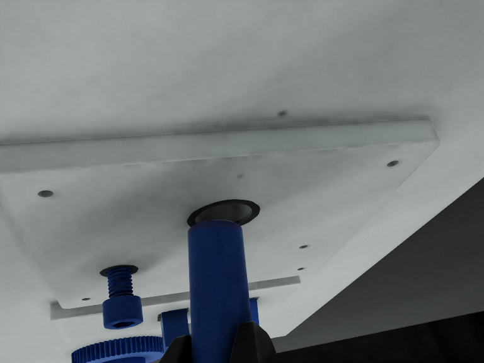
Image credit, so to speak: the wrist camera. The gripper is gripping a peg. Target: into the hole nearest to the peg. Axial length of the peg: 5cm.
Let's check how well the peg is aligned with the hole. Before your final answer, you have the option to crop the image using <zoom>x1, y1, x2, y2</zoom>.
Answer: <zoom>120, 113, 370, 363</zoom>
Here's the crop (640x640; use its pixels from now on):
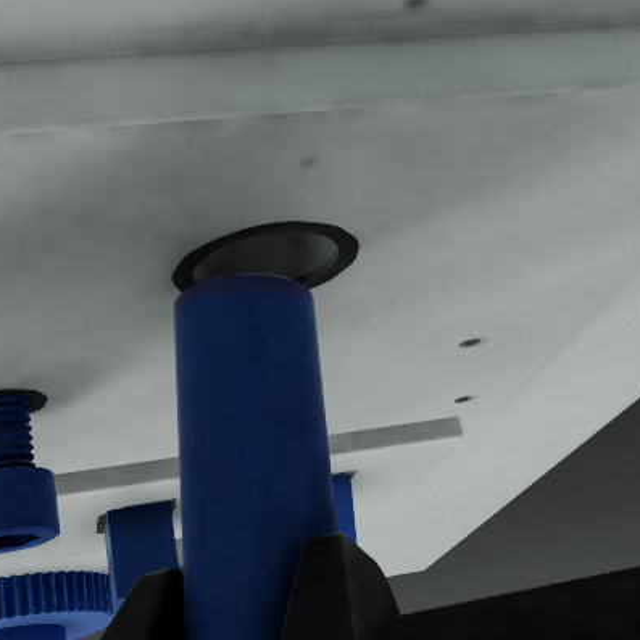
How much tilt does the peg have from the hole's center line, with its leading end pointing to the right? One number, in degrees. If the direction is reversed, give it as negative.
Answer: 6
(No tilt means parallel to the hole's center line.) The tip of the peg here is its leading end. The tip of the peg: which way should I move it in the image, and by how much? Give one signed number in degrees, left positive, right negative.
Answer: 6°
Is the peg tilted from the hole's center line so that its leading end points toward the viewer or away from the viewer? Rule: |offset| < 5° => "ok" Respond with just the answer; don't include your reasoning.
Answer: ok
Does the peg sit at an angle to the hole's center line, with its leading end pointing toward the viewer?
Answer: no
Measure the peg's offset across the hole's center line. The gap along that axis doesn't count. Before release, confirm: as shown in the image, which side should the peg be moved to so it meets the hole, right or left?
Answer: Right
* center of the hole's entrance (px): (266, 265)
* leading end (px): (243, 301)
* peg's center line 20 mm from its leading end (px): (253, 473)
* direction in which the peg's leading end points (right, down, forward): [-0.08, -0.86, 0.51]
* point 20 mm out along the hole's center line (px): (298, 431)
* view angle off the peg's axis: 65°
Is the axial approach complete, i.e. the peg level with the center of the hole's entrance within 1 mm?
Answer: no
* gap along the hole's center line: 4.0 mm
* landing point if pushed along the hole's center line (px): (237, 269)
